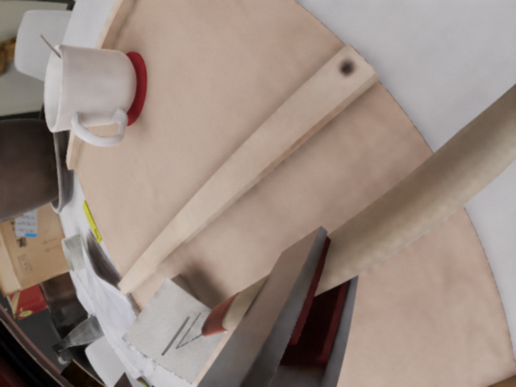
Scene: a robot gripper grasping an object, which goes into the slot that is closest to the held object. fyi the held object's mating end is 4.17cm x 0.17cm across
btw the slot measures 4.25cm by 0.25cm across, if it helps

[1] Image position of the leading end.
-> (188, 329)

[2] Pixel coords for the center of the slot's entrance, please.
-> (175, 336)

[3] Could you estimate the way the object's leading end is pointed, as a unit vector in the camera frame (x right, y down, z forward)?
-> [-0.54, 0.57, 0.62]

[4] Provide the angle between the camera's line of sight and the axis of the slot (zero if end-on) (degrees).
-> 9

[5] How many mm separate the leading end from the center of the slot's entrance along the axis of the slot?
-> Can't tell exactly from nearly end-on: probably 5 to 28 mm. A look from the side would settle it.

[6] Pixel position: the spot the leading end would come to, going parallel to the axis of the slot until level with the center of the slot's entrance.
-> (187, 329)

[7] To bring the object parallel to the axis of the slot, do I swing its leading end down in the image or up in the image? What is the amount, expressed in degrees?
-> 12 deg up

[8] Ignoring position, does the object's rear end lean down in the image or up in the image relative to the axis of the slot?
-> up

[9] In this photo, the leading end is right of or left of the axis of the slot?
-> right

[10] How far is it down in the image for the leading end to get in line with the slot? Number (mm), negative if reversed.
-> +7.0

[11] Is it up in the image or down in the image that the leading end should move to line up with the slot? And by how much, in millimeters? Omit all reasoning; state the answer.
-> 7.0 mm down

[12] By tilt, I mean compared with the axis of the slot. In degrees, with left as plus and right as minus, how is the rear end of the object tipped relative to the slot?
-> -9°

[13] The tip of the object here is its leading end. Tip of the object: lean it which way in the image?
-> Right

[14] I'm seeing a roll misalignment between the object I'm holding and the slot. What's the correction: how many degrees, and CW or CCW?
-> 3° CCW
